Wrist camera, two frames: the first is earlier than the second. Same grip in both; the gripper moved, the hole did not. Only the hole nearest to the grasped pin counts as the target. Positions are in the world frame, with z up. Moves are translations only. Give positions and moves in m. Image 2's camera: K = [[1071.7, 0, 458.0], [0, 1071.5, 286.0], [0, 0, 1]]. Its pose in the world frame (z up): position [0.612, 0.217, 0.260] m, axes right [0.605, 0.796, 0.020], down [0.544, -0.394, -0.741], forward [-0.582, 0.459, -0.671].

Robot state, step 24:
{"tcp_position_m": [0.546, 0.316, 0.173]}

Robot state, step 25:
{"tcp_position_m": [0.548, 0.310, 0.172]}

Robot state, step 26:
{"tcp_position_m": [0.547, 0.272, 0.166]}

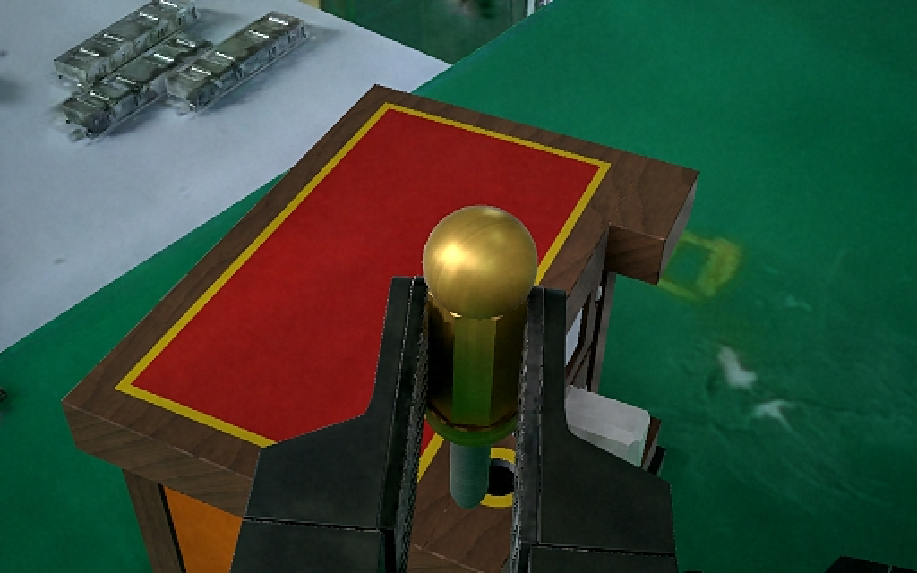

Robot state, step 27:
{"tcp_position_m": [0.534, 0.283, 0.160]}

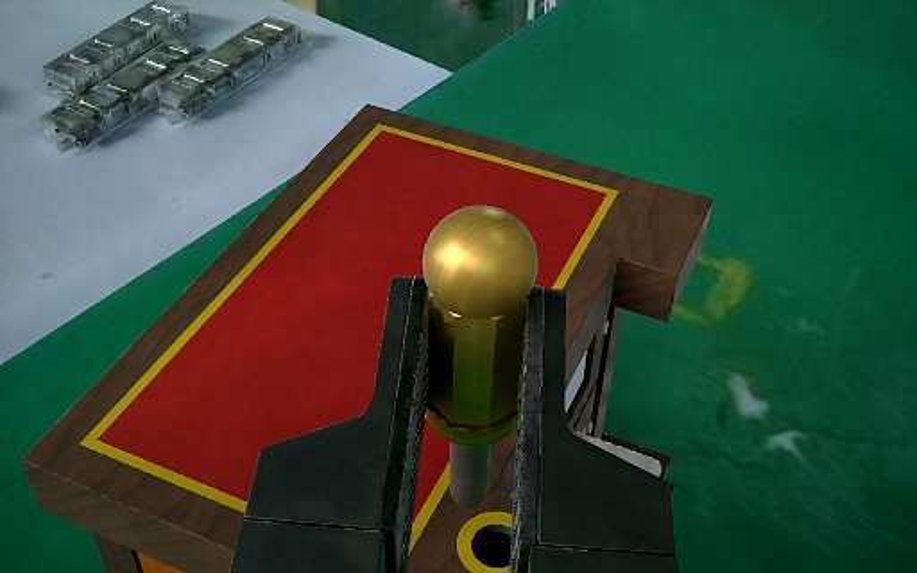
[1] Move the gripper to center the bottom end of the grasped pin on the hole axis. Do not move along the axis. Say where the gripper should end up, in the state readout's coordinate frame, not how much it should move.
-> [0.540, 0.285, 0.160]
